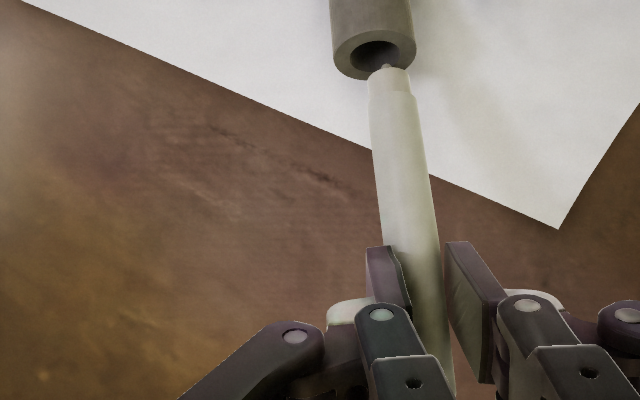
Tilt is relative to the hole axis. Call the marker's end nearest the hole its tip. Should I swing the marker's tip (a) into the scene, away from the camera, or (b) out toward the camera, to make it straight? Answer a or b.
b
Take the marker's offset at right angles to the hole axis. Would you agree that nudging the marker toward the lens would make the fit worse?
No
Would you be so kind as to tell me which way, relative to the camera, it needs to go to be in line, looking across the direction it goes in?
Toward the camera
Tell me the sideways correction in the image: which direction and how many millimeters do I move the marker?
Left, 3 mm
